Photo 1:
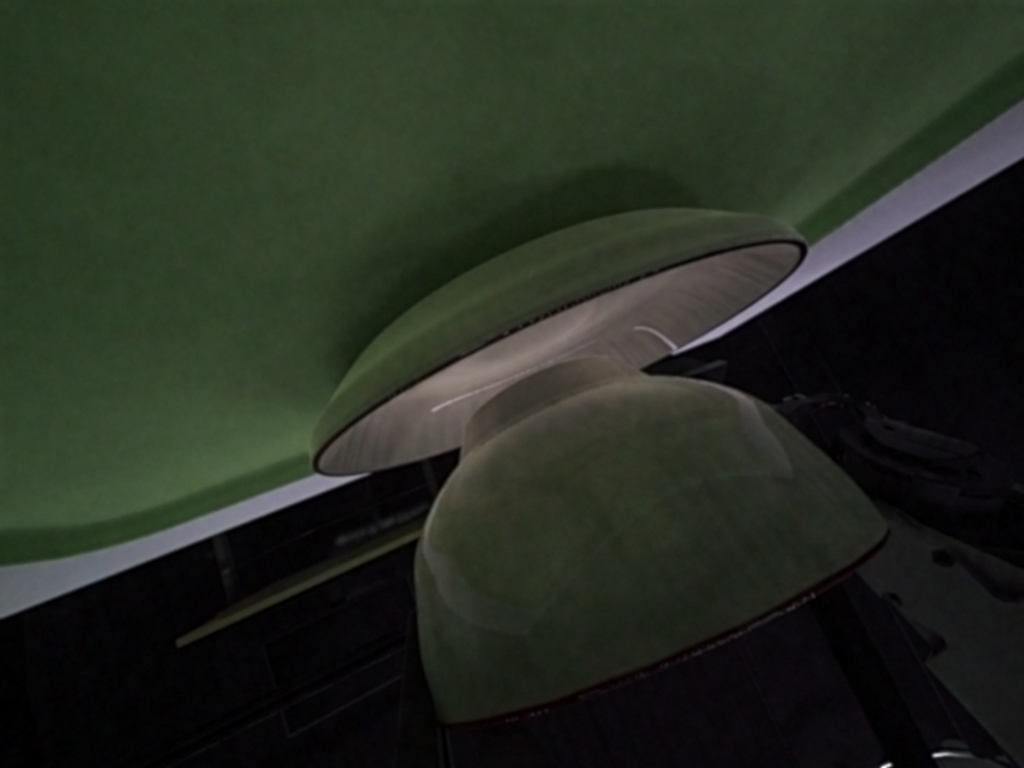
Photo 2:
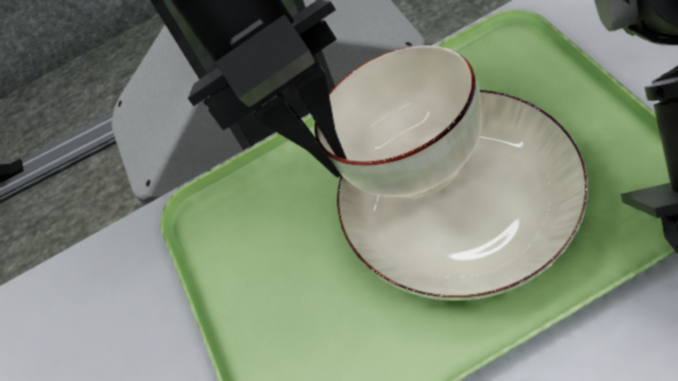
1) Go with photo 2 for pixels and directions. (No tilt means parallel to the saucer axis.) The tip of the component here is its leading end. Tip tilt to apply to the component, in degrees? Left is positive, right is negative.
+9°
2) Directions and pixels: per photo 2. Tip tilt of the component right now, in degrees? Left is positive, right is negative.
-9°
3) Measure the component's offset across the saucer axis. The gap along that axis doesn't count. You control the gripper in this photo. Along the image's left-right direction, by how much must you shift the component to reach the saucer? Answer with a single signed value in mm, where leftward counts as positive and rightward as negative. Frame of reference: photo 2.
-21.4 mm
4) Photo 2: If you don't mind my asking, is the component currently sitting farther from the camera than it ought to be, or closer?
farther
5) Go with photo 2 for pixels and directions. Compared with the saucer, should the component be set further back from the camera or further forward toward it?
Further forward
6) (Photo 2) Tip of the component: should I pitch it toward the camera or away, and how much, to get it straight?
Away, 11°
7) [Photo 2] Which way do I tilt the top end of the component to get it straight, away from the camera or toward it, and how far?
Toward the camera, 11 degrees
